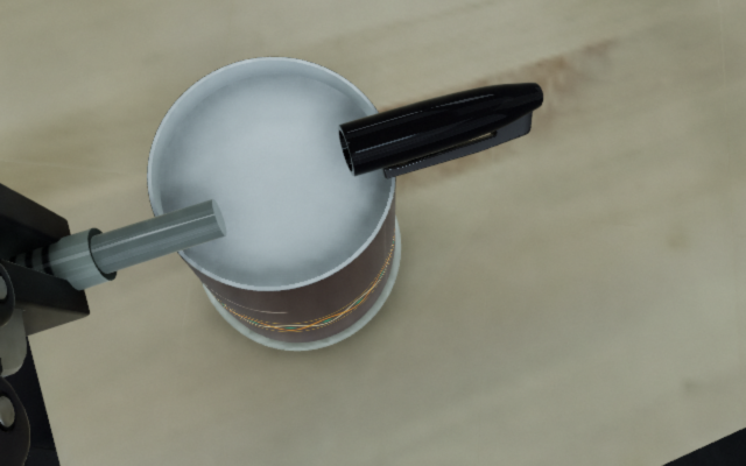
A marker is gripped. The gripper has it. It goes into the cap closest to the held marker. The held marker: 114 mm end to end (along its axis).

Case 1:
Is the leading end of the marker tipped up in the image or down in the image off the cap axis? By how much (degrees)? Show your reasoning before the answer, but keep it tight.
Leading end at (219, 217)
30 mm back along its center line: (88, 258)
If it were straight, that would be at (85, 258)
The difference has a component of 1.7 px down in the image
At about 4.55 px/mm, that's 1.7 / 4.55 = 0.4 mm
Its rear end leans asin(0.4 / 30) = 1° that way, so its leading end points up in the image
So: Up, 1°
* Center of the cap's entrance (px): (345, 151)
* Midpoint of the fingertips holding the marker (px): (30, 281)
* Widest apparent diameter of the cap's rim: 44 px
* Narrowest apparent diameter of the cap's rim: 6 px
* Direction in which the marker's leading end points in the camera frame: [0.95, -0.31, 0.08]
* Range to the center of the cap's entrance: 12.8 cm
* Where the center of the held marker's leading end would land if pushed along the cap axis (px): (354, 176)
